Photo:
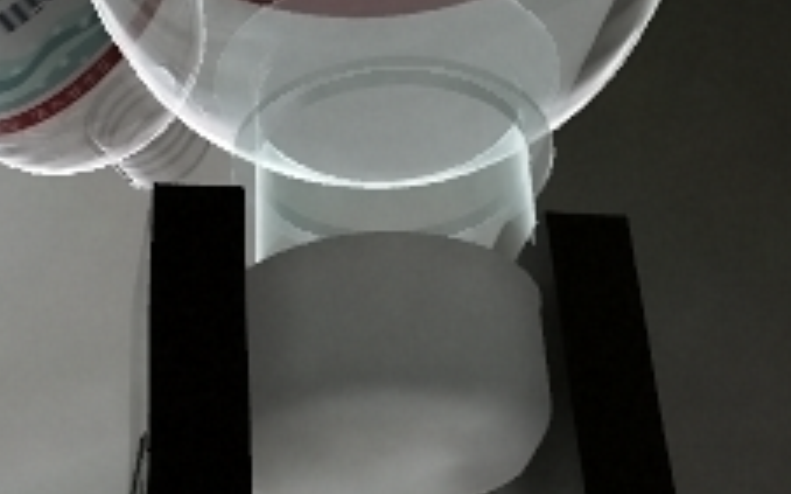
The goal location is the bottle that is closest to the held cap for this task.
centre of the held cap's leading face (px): [376, 324]
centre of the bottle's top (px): [392, 171]
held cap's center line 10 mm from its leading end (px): [383, 434]
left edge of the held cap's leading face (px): [209, 335]
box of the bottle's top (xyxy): [229, 67, 552, 258]
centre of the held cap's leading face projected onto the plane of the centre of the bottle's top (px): [367, 175]
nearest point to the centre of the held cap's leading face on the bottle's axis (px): [402, 320]
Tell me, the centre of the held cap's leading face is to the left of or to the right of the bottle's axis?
left
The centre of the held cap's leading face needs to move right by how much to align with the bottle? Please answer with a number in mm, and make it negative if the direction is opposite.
2.2
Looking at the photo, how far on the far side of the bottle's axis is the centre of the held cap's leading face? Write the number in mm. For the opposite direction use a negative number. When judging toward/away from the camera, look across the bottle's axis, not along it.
0.4
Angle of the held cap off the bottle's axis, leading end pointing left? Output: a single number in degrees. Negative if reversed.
1
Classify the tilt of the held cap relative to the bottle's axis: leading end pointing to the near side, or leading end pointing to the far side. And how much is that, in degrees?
0 degrees
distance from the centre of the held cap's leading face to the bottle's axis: 2.2 mm
